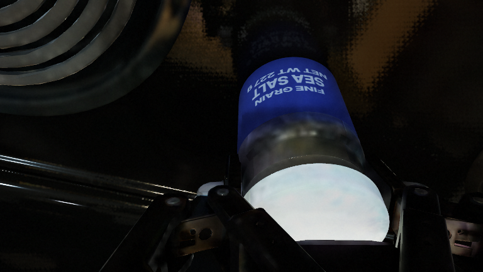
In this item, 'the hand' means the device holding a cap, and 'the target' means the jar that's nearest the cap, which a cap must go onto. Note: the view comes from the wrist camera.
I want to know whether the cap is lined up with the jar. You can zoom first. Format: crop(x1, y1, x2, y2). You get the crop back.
crop(200, 62, 410, 272)
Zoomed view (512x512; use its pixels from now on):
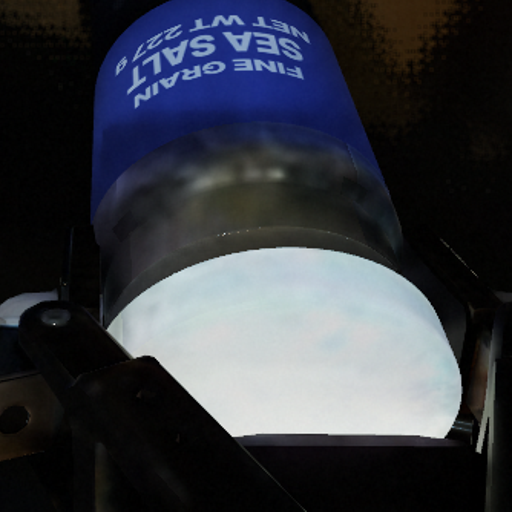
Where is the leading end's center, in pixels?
(263, 372)
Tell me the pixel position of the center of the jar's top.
(256, 336)
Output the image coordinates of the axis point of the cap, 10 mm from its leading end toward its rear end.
(273, 417)
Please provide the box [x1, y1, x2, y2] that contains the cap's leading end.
[92, 246, 441, 467]
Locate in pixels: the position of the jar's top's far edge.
(272, 417)
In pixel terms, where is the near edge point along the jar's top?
(235, 231)
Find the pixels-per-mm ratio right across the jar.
5.3
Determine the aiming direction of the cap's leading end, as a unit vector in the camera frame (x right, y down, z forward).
[0.00, -0.61, 0.79]
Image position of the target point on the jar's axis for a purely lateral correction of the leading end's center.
(260, 358)
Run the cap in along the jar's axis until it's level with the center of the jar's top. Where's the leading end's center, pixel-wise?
(259, 350)
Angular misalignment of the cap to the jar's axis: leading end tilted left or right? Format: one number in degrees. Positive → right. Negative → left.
-1
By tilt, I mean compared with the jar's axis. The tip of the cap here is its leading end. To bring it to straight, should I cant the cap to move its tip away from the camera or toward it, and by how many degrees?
Tip toward the camera, 3°
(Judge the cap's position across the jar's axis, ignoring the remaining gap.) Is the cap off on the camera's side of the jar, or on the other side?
the other side
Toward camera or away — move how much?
5 mm toward the camera.
